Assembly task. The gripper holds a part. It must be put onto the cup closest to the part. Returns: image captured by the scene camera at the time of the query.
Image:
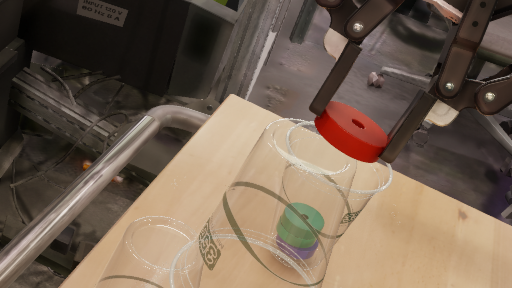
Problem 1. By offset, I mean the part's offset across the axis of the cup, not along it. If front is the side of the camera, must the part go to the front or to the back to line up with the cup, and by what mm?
To the back, 9.3 mm.
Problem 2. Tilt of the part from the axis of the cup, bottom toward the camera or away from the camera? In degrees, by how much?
7.8° toward
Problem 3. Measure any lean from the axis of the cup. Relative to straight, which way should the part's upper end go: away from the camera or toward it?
Its upper end should go toward the camera.
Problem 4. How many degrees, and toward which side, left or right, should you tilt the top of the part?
8.0 degrees, left
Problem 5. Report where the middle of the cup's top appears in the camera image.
(309, 150)
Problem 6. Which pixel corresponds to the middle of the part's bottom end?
(346, 139)
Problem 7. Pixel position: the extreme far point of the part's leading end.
(350, 127)
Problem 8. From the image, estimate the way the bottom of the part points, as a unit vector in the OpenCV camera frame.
[-0.48, 0.78, 0.41]
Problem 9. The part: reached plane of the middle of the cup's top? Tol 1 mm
No
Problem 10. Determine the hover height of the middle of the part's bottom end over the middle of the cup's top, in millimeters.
19.7
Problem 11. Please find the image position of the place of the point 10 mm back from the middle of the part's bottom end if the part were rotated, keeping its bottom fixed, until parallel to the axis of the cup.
(354, 123)
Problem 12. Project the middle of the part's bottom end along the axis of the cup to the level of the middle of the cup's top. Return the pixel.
(331, 170)
